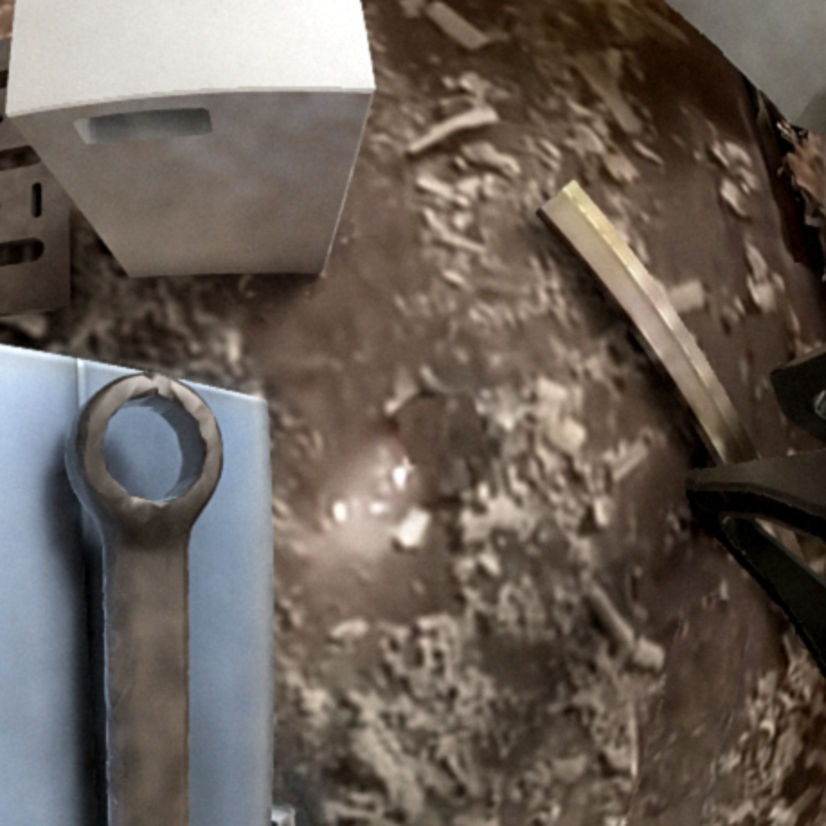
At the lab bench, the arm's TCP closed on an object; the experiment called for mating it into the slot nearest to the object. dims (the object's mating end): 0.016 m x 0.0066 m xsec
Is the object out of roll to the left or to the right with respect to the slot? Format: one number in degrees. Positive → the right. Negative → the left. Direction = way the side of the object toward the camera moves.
31.6
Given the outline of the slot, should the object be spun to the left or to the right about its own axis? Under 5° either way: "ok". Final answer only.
Left
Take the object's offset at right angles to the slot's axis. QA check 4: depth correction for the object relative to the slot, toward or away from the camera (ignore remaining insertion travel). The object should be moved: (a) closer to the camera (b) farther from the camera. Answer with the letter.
b
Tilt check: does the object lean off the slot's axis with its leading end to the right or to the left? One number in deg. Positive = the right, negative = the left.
0.8
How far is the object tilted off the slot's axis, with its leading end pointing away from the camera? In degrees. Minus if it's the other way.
6.9
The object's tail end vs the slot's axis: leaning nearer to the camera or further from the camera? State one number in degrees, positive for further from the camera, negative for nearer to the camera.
-6.9
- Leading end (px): [145, 377]
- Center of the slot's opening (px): [143, 125]
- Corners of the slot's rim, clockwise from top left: [70, 119], [208, 106], [213, 135], [86, 146]
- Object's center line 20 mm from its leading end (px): [144, 569]
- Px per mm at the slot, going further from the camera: 3.7
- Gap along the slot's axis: 35 mm
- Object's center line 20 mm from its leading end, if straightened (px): [146, 567]
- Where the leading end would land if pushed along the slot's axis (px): [143, 92]
